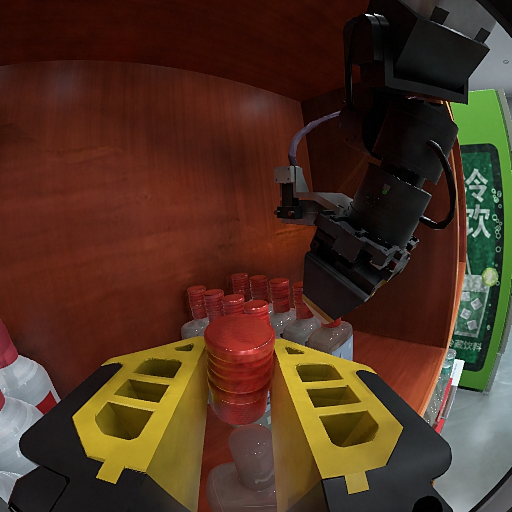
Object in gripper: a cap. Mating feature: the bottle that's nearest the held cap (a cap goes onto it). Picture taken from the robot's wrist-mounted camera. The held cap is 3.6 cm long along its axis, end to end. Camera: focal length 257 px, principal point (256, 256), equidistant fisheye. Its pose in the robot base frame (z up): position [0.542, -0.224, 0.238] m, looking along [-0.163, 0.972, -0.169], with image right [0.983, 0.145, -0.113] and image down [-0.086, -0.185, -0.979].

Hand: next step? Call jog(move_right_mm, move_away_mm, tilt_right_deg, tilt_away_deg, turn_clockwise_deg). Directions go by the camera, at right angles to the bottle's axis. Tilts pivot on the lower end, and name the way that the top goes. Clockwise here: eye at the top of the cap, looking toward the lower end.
jog(1.2, -4.5, -7, 9, 0)
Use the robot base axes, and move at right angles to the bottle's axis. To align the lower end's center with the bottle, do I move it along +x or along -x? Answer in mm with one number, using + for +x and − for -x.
3
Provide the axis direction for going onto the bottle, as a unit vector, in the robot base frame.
[0.00, 0.00, -1.00]
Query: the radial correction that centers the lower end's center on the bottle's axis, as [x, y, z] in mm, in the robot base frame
[2.6, -3.9, 0.0]
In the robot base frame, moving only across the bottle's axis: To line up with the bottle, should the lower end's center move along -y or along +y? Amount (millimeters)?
-y, 4 mm
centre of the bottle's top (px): (250, 439)
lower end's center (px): (239, 405)
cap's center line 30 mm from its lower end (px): (239, 346)
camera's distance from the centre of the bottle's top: 11.4 cm
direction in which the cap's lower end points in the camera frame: [-0.03, 0.95, 0.30]
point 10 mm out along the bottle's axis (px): (247, 423)
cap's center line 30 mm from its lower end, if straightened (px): (227, 340)
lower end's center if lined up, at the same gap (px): (244, 412)
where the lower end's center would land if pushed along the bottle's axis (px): (245, 432)
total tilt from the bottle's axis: 11 degrees
